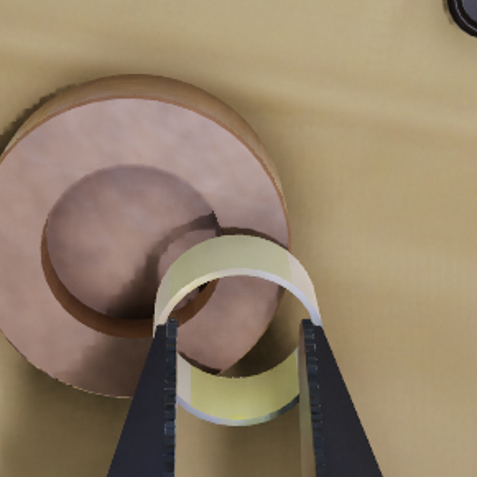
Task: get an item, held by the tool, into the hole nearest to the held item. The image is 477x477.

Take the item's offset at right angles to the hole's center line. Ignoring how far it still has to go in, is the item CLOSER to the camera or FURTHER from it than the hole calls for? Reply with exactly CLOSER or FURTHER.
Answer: FURTHER

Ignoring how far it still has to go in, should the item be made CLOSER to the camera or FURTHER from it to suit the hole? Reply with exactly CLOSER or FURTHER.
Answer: CLOSER

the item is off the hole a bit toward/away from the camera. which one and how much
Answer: away, 6 mm

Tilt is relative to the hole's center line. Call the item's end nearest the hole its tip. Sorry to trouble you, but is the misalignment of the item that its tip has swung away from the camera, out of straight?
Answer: No

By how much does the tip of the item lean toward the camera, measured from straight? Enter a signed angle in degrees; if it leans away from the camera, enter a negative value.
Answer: 3°

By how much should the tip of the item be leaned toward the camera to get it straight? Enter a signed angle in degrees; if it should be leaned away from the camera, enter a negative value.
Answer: -3°

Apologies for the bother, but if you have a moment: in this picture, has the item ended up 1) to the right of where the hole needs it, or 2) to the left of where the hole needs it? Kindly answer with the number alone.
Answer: 1

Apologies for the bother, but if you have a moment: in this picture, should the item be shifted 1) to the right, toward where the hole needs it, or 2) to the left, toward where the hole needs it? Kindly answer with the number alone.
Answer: 2
